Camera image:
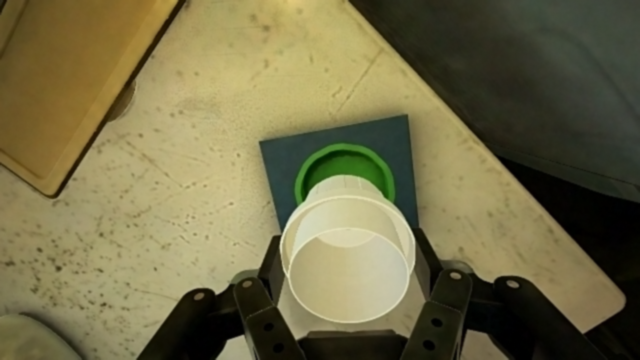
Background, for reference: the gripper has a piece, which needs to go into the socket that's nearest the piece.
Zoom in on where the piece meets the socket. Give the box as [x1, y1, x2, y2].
[250, 140, 450, 340]
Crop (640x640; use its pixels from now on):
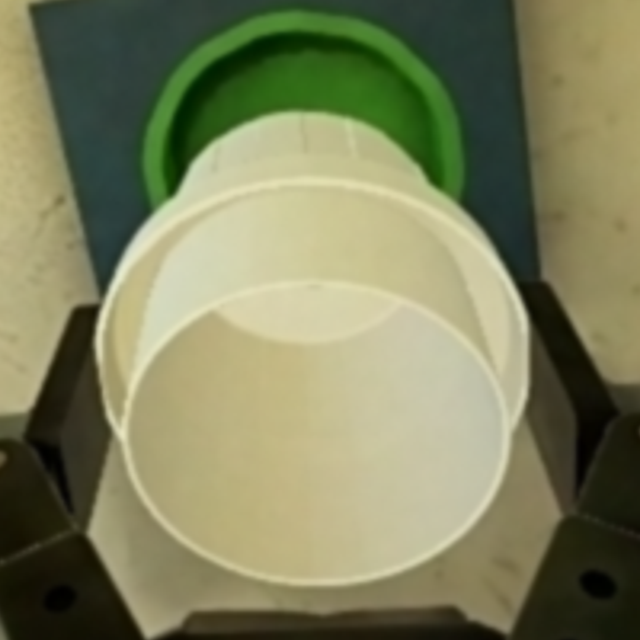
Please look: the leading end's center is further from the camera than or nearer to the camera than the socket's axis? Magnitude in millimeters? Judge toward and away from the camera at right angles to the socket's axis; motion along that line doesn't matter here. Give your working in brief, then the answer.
Leading end at (302, 232), socket at (301, 170)
Gap along the axis ≈ 4.9 mm
Pushed straight in, it lands at (302, 224)
Its miss has a component of 53.9 px further from the camera
Scale that way ≈ 4.26 px/mm
Offset = 53.9 / 4.26 = 12.7 mm
Answer: Further, 12.7 mm
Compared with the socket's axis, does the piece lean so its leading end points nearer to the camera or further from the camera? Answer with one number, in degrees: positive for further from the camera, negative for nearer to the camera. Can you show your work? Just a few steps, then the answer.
Leading end at (302, 232)
50 mm back along its center line: (310, 382)
If it were straight, that would be at (306, 353)
The difference has a component of 30.5 px further from the camera
At about 5.4 px/mm, that's 30.5 / 5.4 = 5.6 mm
Its back end leans asin(5.6 / 50) = 6° that way, so its leading end points nearer to the camera
Answer: -6
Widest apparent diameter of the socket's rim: 283 px
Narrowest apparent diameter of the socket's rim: 265 px
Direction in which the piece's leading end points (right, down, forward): [0.06, -0.38, 0.92]
